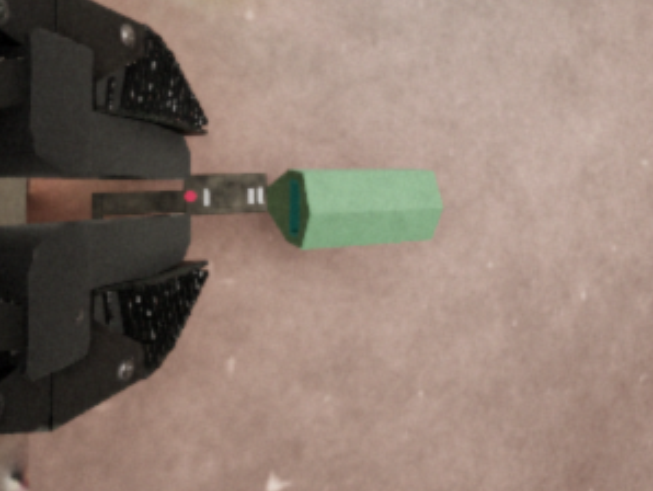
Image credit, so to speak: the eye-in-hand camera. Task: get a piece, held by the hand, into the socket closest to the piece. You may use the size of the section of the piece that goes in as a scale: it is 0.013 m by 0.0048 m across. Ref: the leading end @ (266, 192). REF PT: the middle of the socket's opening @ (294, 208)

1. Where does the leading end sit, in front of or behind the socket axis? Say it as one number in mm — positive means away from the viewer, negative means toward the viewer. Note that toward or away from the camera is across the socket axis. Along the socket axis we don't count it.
0.0

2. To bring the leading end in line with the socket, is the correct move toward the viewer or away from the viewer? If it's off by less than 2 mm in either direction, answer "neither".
neither

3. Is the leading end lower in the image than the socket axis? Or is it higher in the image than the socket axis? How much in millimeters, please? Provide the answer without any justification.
Higher, 5.5 mm

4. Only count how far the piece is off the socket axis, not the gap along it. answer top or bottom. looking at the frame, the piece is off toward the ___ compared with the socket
top
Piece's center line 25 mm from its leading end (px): (186, 195)
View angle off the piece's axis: 81 deg
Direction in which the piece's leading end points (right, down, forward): [0.93, 0.00, 0.38]
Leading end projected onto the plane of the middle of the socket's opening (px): (294, 192)
